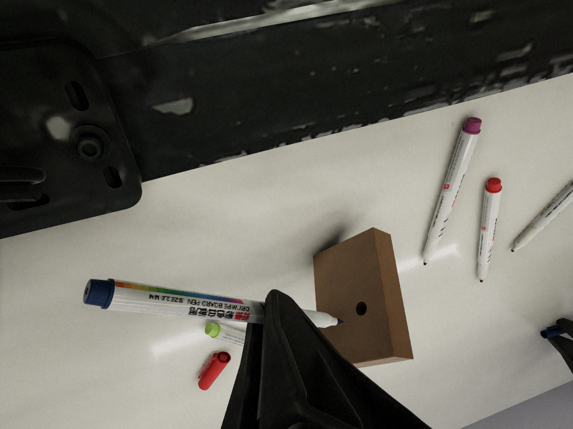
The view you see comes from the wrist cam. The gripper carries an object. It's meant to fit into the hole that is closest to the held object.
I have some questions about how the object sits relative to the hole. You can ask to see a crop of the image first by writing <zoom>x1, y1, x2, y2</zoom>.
<zoom>300, 280, 400, 380</zoom>
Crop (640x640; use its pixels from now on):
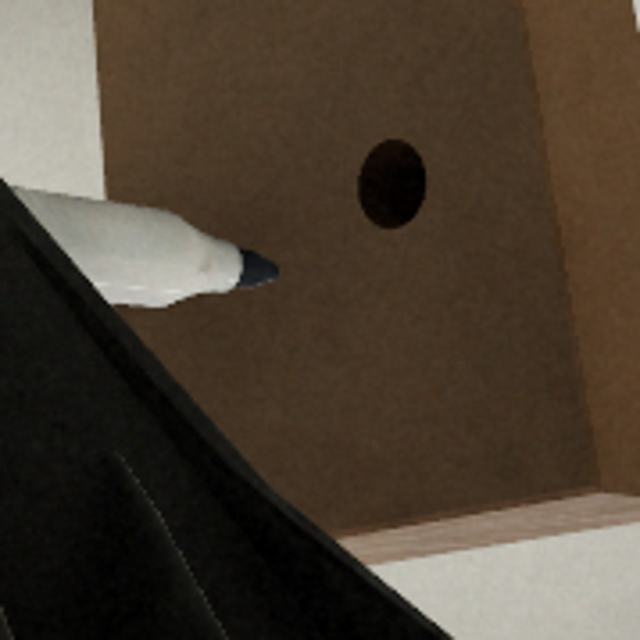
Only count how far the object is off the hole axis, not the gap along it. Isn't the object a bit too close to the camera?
Yes
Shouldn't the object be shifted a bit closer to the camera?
No
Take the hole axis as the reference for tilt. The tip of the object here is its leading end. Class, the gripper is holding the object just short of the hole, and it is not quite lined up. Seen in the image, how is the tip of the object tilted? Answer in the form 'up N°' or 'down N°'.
up 2°
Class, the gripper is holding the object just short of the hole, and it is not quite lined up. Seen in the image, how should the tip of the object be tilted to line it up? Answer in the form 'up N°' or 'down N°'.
down 2°
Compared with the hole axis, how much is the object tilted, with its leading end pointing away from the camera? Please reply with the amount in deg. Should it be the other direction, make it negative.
+3
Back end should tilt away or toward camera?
away
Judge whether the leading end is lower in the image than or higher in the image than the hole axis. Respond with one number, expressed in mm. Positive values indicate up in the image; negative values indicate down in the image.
-9.8
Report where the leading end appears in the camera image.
(276, 272)
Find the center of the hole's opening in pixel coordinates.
(391, 184)
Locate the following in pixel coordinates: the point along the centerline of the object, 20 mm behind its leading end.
(118, 252)
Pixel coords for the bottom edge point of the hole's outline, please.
(385, 229)
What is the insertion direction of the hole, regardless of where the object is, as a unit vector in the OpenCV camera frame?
[0.78, 0.29, 0.56]
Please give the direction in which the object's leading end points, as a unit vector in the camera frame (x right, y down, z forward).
[0.76, 0.26, 0.60]
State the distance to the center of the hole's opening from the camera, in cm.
23.5 cm
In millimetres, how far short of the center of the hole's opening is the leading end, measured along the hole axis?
14.2 mm
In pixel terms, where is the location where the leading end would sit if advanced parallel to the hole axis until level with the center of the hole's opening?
(382, 291)
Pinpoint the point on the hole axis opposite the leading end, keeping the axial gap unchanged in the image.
(287, 160)
